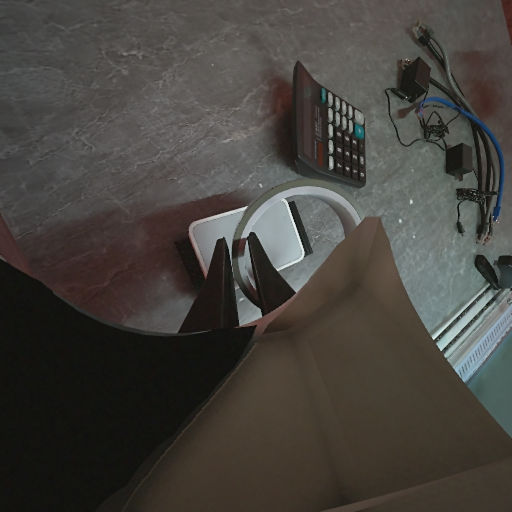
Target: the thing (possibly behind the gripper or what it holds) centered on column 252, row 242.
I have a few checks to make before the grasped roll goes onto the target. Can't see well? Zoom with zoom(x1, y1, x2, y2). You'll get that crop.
zoom(110, 100, 410, 400)
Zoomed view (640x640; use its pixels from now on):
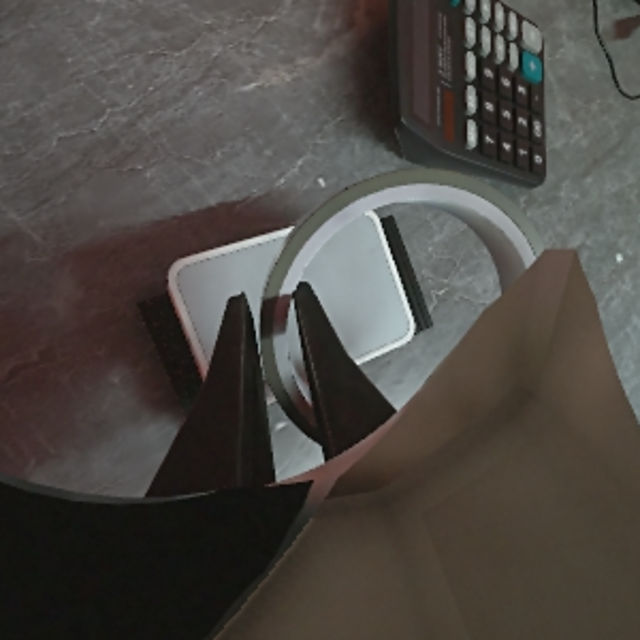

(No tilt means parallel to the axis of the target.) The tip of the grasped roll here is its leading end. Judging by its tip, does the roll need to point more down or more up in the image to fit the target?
down

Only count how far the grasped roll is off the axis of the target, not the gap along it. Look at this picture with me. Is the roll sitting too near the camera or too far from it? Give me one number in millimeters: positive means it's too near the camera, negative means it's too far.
-13.6 mm

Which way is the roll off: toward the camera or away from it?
Away from the camera, 13.6 mm.

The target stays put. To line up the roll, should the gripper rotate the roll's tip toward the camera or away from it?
Rotate the tip 16° toward the camera.

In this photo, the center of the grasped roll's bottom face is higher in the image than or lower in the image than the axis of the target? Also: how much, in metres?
lower, 0.0134 m

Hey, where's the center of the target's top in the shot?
x=304, y=304

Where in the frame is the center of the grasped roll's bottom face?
x=395, y=319

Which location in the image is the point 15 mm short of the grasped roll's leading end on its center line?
x=411, y=332

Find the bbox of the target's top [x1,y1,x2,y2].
[158, 201, 421, 426]

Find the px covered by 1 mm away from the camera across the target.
2.1

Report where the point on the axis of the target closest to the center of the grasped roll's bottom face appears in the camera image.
x=350, y=288

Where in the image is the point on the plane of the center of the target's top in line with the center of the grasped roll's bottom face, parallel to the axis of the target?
x=339, y=327

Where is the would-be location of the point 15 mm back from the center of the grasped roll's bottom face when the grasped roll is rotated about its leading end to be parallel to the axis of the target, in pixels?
x=422, y=316
